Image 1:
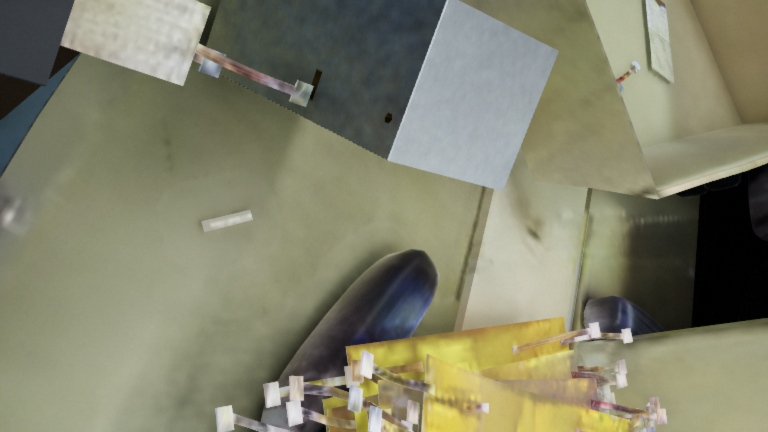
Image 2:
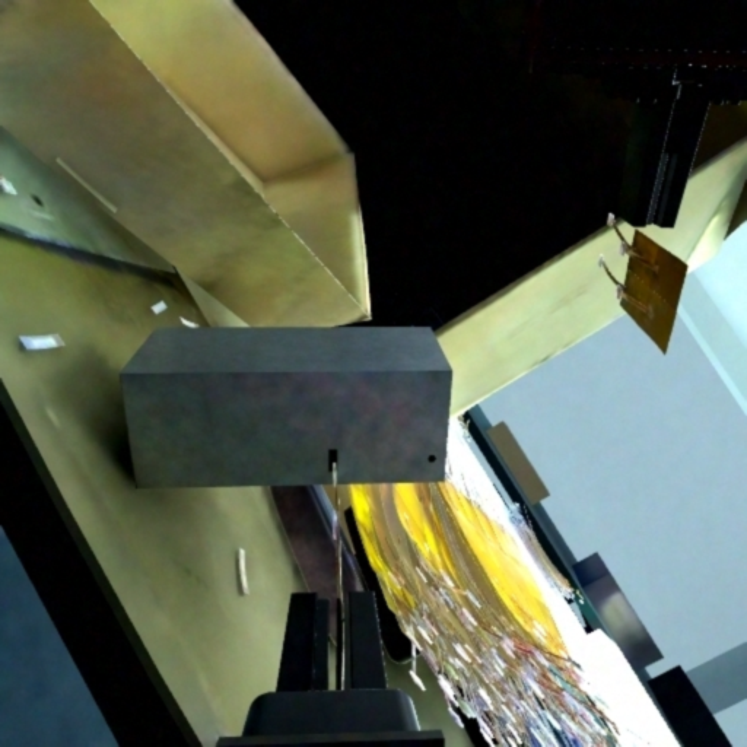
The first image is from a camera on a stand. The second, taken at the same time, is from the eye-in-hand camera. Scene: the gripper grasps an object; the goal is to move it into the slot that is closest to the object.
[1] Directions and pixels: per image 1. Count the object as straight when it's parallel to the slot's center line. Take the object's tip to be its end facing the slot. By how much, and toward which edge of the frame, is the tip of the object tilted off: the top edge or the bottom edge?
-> 3° toward the bottom edge

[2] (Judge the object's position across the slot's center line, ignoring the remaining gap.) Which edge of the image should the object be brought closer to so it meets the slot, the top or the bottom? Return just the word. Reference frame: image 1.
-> top

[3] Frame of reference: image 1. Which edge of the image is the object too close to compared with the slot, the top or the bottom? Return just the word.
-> bottom
